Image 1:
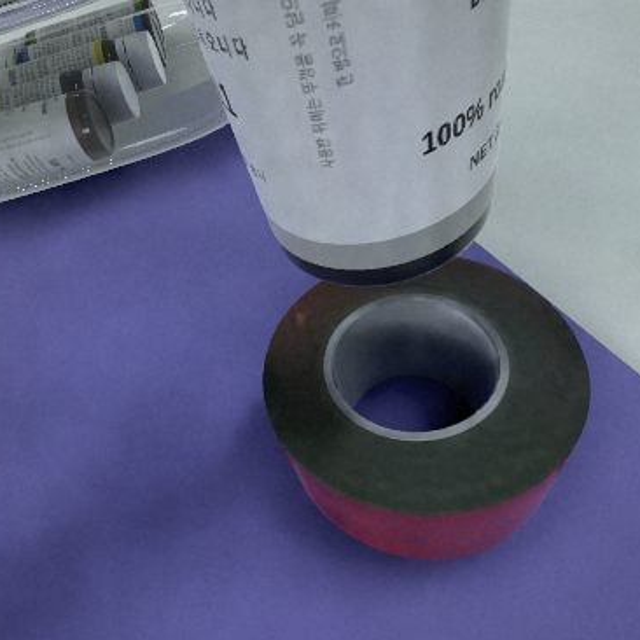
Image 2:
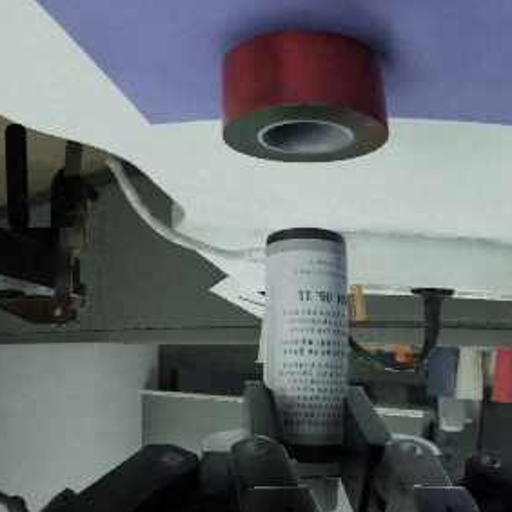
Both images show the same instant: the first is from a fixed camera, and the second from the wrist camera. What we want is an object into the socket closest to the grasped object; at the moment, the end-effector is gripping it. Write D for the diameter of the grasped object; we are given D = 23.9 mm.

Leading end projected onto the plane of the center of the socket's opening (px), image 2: [304, 132]
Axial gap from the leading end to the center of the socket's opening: 0.0327 m
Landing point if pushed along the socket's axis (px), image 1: [388, 373]
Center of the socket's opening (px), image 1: [412, 358]
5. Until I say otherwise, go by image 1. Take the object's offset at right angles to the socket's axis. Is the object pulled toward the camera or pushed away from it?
pulled
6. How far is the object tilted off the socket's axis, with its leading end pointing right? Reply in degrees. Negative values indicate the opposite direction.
4
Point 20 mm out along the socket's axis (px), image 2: [307, 199]
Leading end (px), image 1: [379, 213]
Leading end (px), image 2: [306, 237]
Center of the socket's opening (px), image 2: [305, 138]
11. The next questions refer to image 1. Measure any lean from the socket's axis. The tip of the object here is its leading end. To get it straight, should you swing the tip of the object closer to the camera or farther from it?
closer
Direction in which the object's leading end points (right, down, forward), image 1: [0.27, 0.55, 0.79]
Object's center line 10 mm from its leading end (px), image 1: [367, 133]
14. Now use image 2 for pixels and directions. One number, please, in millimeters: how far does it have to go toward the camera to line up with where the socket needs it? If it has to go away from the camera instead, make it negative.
-4.8 mm
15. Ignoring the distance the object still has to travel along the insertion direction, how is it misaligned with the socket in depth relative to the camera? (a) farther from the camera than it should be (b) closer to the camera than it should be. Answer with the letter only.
b
